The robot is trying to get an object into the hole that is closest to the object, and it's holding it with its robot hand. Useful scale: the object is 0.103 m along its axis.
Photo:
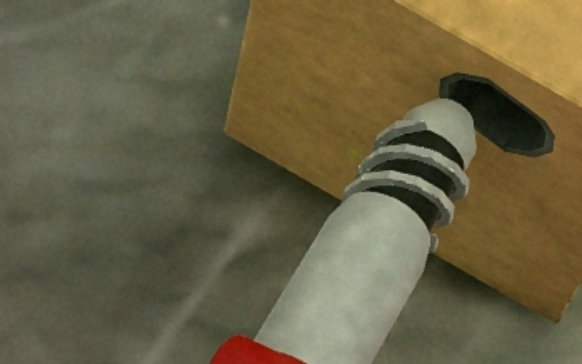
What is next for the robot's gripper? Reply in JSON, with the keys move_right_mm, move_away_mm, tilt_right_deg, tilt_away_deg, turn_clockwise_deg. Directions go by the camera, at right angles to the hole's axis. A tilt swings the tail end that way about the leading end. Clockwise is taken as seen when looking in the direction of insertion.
{"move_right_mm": 5.3, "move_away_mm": 1.8, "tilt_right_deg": -1, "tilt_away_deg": 12, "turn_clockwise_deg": 0}
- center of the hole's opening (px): [496, 115]
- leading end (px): [451, 114]
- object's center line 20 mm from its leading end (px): [390, 218]
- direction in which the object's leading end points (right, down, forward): [0.39, -0.67, 0.63]
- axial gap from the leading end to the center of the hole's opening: 4.3 mm
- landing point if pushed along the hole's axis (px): [466, 90]
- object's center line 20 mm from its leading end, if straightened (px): [381, 230]
